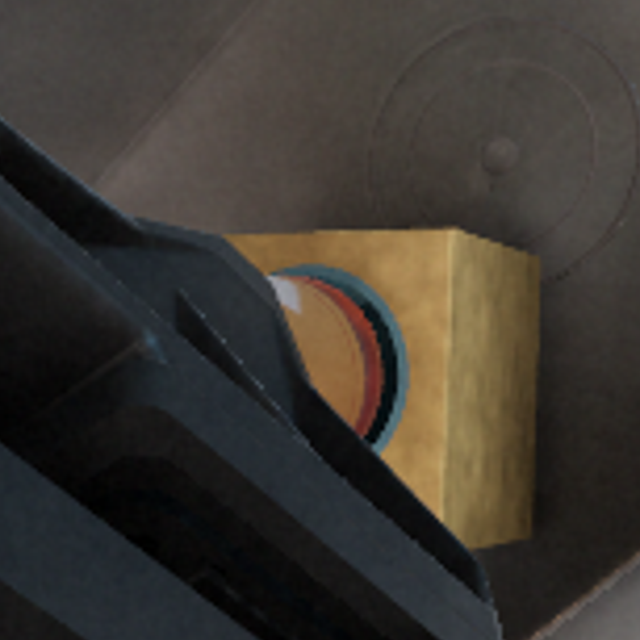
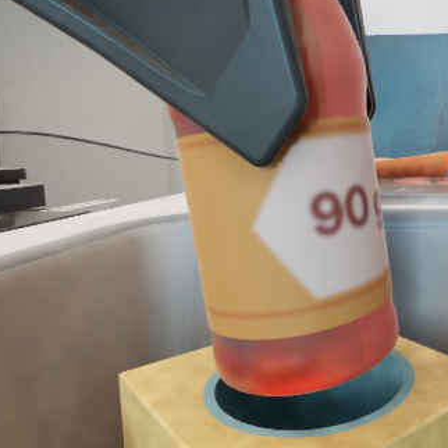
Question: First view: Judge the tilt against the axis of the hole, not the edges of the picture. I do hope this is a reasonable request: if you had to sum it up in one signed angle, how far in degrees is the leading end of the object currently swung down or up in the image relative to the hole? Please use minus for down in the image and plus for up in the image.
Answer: +5°
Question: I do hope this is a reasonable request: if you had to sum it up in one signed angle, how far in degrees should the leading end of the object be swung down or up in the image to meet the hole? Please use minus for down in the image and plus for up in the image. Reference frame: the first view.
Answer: -5°
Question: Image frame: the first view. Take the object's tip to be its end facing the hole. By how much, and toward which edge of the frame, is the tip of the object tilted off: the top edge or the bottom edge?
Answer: 5° toward the top edge
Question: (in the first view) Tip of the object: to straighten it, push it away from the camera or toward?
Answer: Toward
